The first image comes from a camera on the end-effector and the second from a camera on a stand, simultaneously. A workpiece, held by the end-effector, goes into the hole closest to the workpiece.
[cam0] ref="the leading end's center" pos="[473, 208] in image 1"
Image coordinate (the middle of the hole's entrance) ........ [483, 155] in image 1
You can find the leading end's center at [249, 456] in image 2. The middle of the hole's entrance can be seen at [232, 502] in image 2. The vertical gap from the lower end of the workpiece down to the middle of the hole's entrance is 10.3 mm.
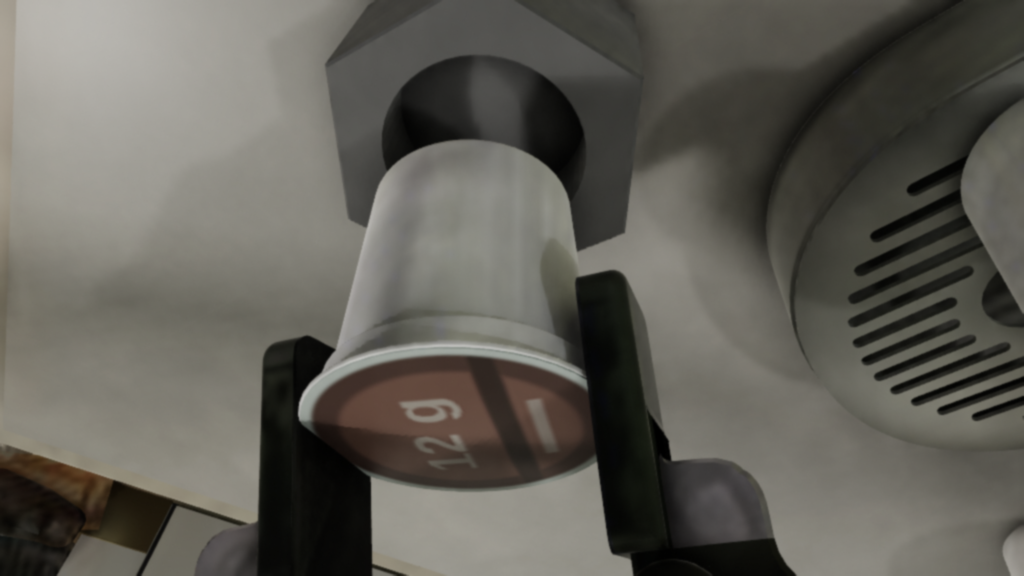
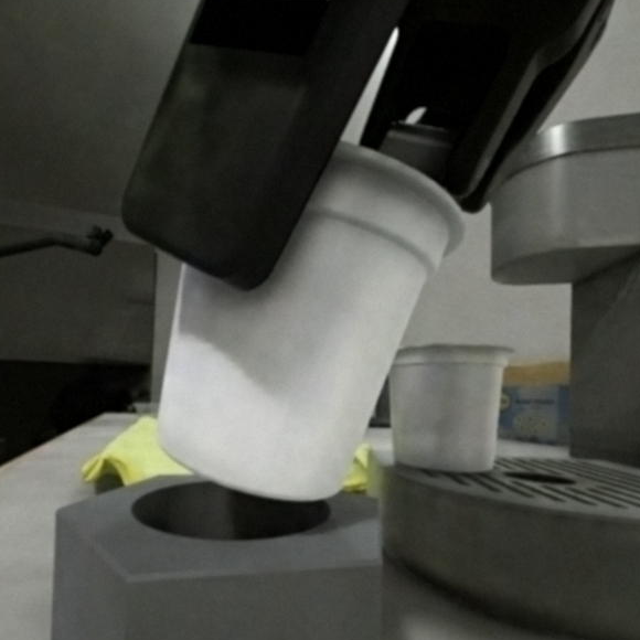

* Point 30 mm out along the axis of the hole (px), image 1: [462, 243]
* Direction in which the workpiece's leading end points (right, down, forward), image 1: [0.01, -0.80, 0.60]
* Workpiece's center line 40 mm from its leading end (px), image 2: [306, 246]
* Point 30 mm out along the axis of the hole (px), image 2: [237, 356]
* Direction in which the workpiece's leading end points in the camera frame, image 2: [-0.26, 0.96, 0.13]
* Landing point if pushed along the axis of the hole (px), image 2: [247, 510]
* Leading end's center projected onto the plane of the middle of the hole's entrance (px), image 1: [479, 181]

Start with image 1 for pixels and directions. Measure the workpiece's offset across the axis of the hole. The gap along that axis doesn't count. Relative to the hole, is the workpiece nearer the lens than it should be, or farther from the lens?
Farther

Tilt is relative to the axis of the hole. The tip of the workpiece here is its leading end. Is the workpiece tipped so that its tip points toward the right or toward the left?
Its tip points toward the left.

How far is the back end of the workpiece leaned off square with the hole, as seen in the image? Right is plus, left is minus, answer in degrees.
7°

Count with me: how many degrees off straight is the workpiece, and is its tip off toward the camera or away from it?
14 degrees, toward the camera.

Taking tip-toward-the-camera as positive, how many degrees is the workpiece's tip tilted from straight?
14 degrees

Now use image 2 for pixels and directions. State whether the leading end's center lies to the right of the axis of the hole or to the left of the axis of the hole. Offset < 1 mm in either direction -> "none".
Right

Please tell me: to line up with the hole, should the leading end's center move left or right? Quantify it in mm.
Left, 3.0 mm

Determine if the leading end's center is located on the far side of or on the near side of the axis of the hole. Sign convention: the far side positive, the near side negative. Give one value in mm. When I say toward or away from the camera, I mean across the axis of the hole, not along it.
-5.0

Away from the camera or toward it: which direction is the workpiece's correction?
Away from the camera.

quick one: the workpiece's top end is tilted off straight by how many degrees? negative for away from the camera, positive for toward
+9°
